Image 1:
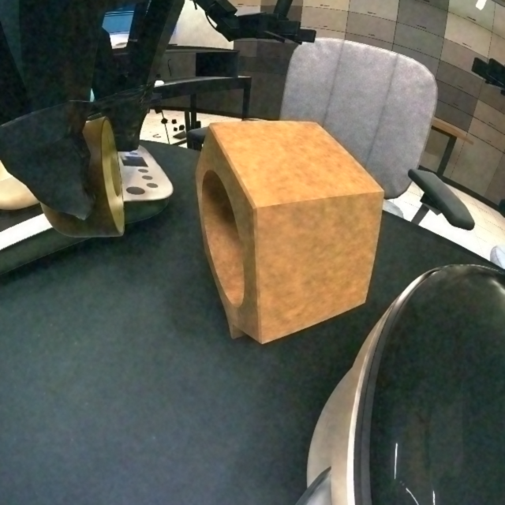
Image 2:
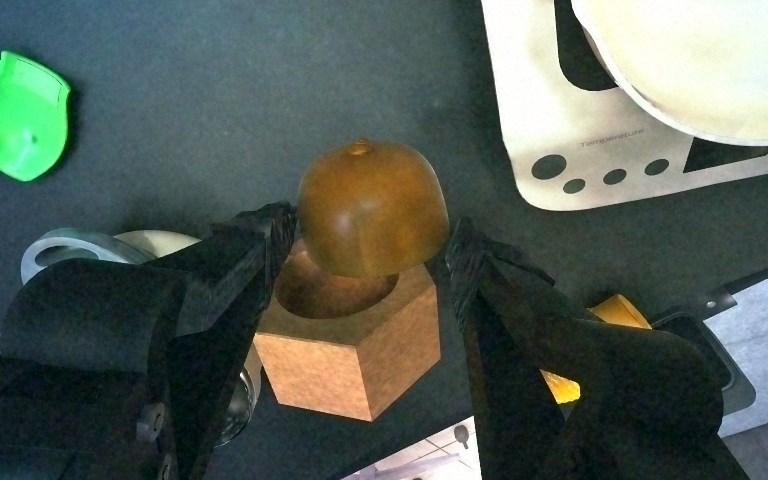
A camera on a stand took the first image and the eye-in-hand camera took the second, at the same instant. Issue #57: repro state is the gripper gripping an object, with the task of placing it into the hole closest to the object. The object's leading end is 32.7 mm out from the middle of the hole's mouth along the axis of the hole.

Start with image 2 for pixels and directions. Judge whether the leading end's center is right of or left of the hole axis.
right

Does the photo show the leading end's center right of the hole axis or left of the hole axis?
right

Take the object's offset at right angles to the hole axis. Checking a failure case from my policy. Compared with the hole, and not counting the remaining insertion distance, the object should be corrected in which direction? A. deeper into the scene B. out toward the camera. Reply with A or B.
A

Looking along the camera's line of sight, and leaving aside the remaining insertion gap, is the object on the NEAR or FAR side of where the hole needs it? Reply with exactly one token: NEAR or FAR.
NEAR
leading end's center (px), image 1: [116, 175]
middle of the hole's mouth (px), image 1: [218, 238]
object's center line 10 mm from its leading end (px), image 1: [91, 180]
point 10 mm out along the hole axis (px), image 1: [191, 244]
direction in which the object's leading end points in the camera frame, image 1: [0.92, -0.20, 0.34]
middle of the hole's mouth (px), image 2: [336, 275]
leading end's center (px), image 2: [376, 234]
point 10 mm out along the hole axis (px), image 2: [332, 255]
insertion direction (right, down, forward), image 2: [0.12, 0.82, 0.56]
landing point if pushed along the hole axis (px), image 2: [388, 309]
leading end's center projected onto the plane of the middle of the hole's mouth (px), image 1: [202, 160]
